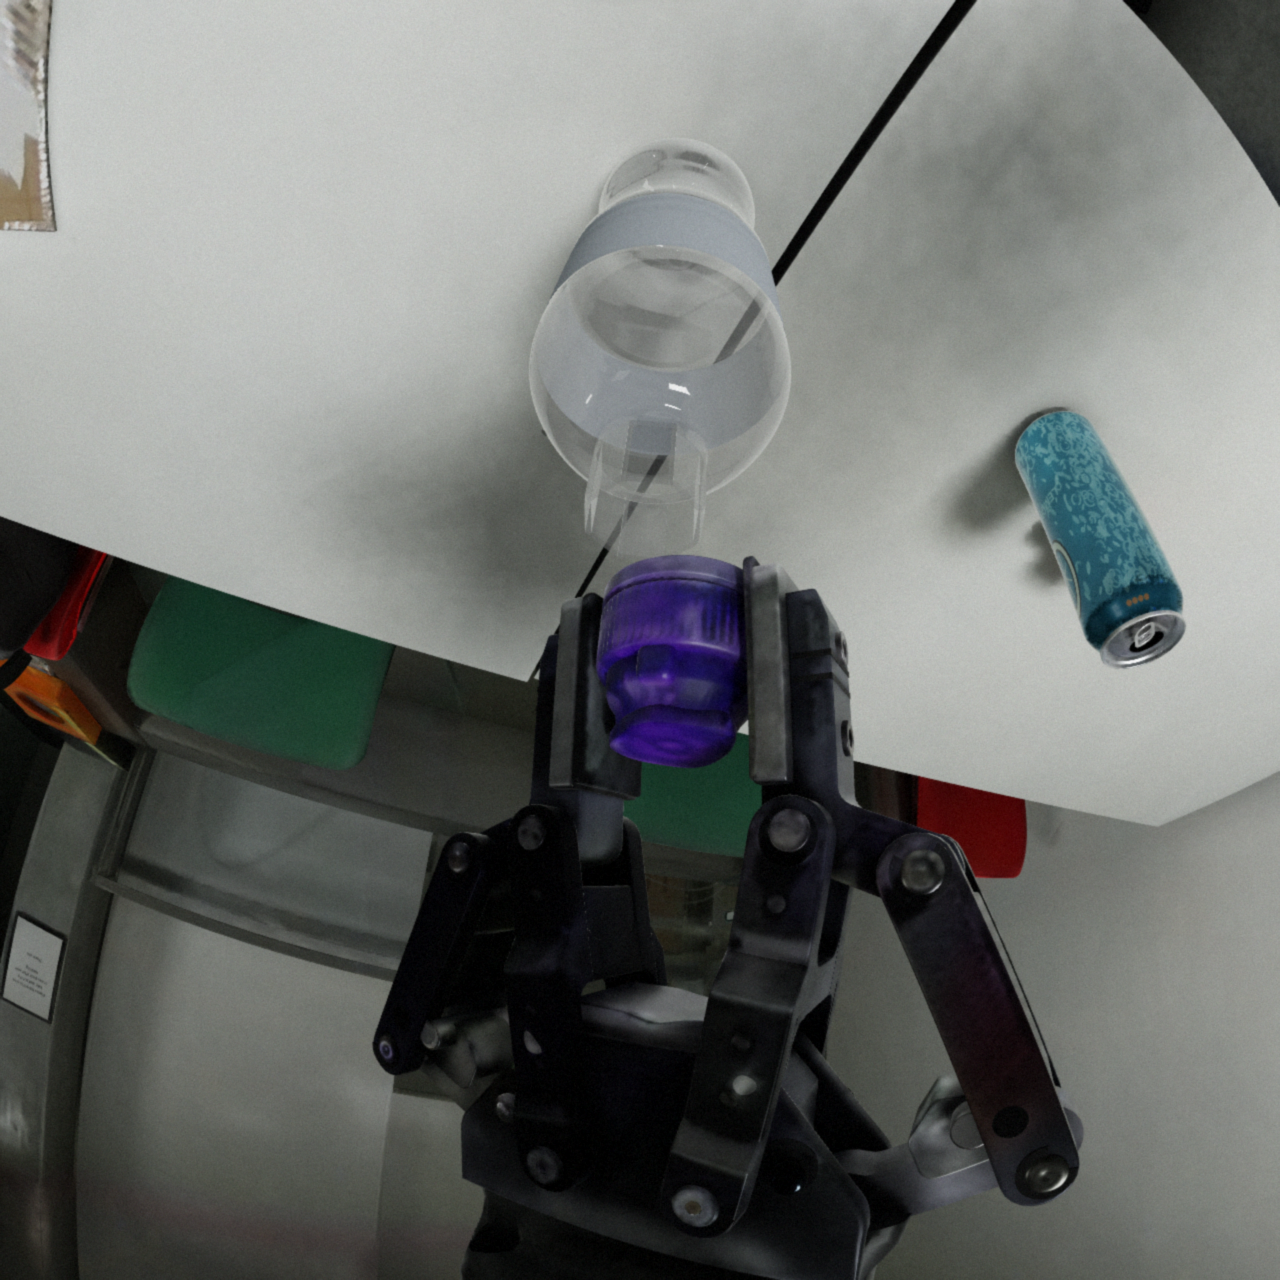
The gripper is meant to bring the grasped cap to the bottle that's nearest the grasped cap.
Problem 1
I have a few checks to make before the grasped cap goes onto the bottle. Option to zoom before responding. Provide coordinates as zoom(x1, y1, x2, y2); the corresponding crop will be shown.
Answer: zoom(480, 360, 950, 830)
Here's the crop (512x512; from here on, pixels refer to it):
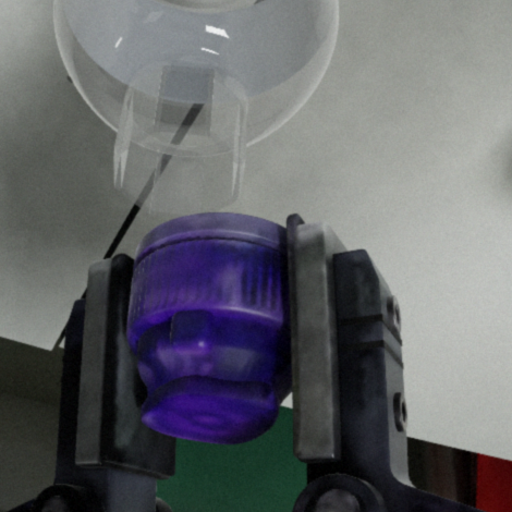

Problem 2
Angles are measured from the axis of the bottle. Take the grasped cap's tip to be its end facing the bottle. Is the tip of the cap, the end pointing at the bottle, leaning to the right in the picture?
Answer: Yes

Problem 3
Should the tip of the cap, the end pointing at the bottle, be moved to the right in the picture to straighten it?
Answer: No

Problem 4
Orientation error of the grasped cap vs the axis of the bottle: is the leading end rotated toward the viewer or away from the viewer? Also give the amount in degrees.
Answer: toward, 5 degrees

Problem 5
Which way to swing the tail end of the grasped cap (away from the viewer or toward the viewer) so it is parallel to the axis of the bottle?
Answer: toward

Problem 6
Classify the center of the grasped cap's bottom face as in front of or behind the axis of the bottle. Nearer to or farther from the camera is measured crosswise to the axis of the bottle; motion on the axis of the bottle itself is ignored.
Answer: in front
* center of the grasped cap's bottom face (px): (227, 265)
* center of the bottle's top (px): (176, 176)
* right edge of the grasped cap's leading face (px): (319, 275)
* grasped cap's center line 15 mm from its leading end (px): (220, 344)
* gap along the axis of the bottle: 22 mm
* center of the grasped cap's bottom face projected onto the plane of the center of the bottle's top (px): (230, 176)
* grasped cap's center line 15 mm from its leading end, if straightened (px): (224, 340)
